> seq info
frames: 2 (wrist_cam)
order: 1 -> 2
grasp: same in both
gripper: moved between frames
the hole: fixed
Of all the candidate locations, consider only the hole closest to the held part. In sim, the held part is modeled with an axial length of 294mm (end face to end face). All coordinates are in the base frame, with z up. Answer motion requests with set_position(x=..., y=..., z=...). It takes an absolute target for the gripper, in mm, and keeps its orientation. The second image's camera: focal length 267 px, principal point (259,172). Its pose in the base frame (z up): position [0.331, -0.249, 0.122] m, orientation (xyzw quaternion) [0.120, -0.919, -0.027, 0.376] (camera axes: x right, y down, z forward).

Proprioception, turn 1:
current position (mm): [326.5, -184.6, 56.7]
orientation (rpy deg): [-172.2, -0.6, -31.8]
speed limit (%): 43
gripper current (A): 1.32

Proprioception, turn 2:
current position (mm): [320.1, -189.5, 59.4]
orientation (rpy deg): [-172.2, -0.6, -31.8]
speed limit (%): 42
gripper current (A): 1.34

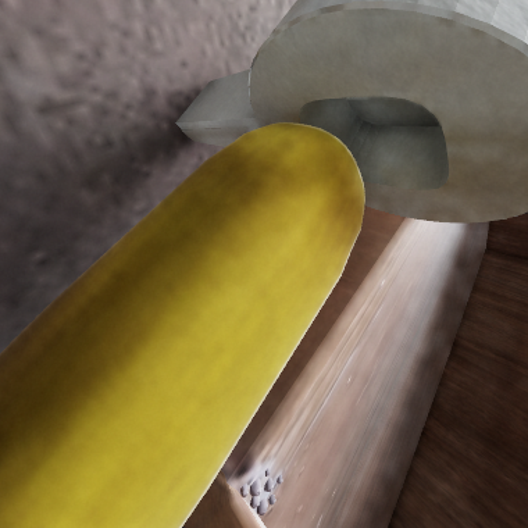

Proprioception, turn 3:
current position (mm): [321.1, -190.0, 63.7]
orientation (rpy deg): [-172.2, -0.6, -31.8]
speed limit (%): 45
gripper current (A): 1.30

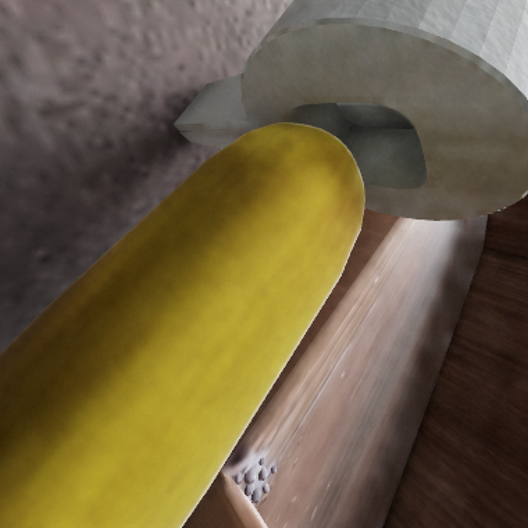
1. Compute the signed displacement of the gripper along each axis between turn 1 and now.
[-5.4, -5.4, 7.0]
